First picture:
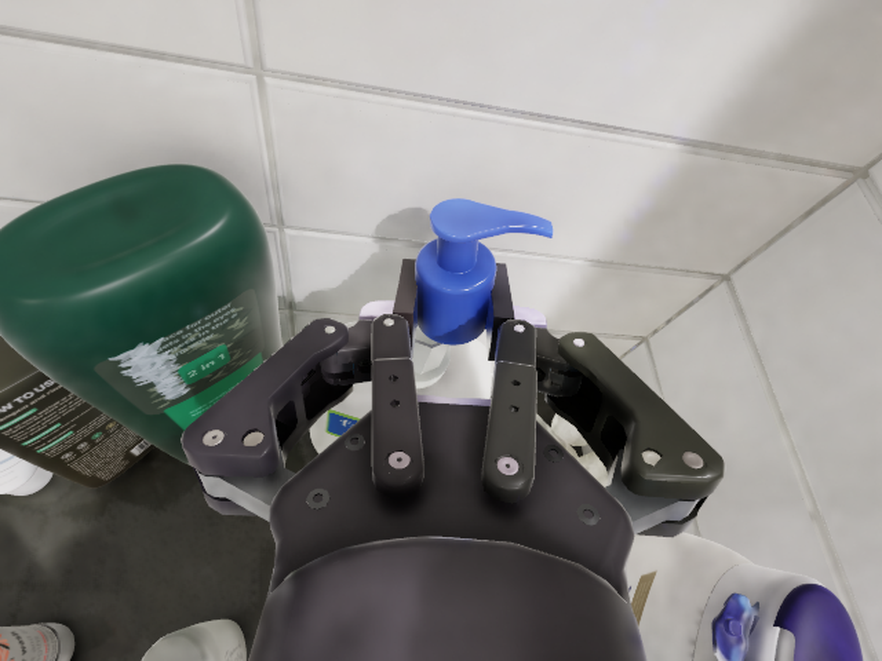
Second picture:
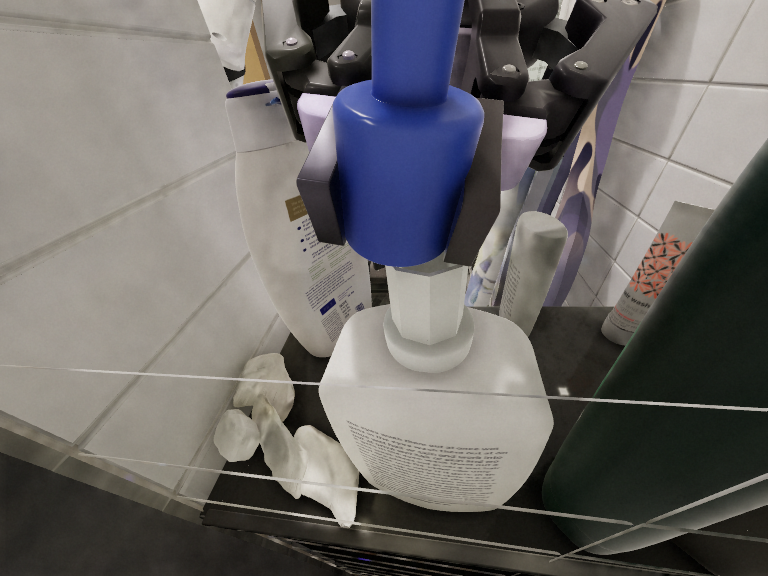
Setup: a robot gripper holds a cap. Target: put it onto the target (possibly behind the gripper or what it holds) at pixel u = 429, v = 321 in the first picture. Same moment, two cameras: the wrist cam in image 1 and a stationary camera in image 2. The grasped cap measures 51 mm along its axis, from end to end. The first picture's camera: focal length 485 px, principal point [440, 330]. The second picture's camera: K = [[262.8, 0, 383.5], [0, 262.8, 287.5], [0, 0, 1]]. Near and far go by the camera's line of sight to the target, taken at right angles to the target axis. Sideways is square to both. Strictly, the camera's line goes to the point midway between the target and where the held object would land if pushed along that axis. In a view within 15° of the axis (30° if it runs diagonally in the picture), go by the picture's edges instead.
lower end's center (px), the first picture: [451, 315]
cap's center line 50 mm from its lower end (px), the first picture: [459, 218]
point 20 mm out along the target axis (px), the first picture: [439, 296]
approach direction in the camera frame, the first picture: [-0.21, 0.45, 0.87]
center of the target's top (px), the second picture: [426, 250]
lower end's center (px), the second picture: [397, 228]
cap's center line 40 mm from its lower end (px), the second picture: [414, 34]
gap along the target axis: 7.2 mm
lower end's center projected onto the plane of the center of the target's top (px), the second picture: [399, 250]
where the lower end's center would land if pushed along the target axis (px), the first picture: [448, 323]
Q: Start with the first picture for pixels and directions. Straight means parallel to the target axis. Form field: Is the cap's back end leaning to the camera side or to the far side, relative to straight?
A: The back end leans 7° to the far side.
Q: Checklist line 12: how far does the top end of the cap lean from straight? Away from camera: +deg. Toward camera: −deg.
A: 7°
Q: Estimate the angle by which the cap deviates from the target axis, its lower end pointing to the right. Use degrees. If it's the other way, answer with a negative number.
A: 13
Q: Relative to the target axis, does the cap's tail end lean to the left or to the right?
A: left
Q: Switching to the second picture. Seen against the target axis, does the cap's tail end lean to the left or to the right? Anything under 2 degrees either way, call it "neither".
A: right
